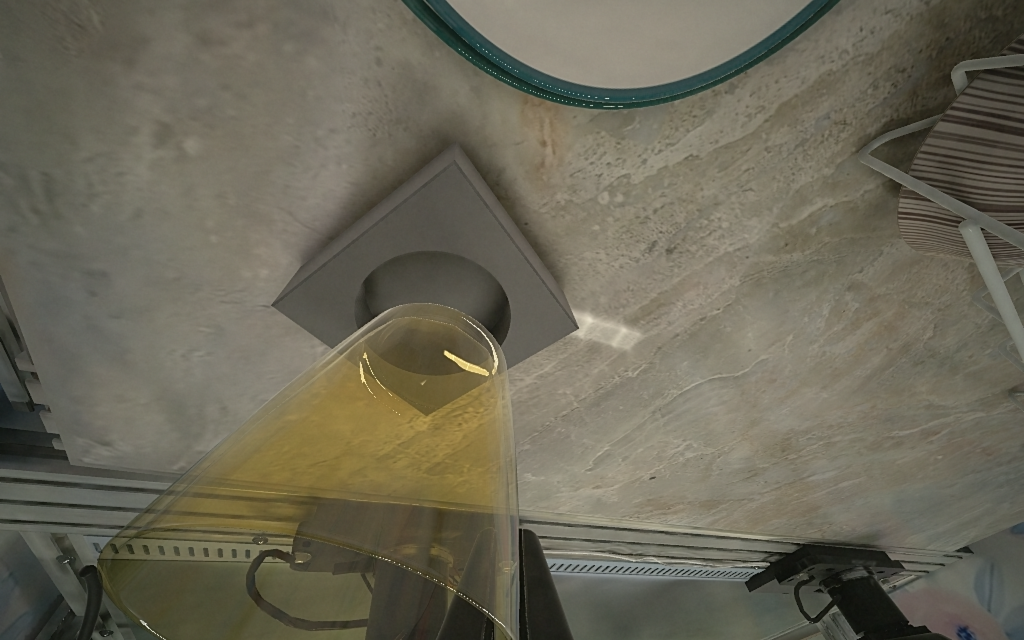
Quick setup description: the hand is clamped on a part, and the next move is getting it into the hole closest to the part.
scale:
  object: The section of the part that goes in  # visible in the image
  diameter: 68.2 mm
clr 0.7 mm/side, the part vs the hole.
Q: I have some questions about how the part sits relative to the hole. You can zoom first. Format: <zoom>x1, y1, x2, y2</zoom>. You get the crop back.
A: <zoom>150, 70, 720, 640</zoom>
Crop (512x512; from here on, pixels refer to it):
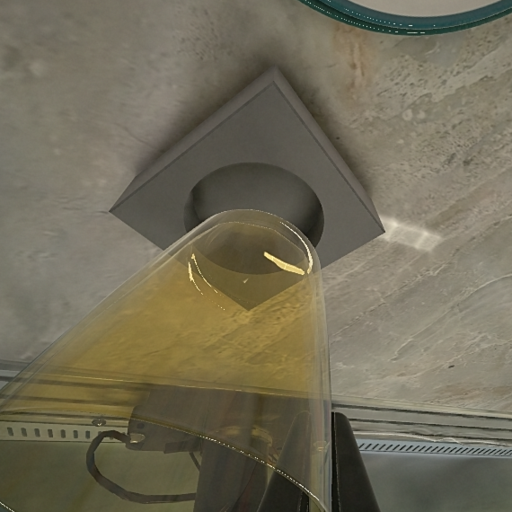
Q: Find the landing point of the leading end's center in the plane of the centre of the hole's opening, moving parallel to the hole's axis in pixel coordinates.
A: [258, 236]
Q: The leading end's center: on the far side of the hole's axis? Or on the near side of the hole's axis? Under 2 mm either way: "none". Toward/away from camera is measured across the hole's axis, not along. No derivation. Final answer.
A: far side
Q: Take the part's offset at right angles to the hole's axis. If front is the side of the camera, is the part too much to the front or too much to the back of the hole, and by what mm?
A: Too much to the back, 7.3 mm.
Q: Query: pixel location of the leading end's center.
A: [255, 265]
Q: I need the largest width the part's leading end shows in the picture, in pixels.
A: 133 px
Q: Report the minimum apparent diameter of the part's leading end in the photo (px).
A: 100 px
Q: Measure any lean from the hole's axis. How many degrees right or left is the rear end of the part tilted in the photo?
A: 11.8° left.
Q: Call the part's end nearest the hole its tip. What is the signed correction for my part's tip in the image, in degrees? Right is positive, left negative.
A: -11.8°
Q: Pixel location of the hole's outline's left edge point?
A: [183, 218]
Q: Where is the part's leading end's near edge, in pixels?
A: [261, 209]
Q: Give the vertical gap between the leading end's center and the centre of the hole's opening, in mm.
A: 21.8 mm
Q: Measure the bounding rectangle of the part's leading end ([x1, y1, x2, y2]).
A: [190, 207, 320, 312]
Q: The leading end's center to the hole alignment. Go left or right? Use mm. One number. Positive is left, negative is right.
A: +1.5
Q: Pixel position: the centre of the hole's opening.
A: [256, 225]
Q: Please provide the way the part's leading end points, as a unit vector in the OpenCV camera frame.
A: [0.08, -0.51, 0.86]
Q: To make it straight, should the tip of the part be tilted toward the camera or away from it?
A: The tip should be tilted 3.2° toward the camera.
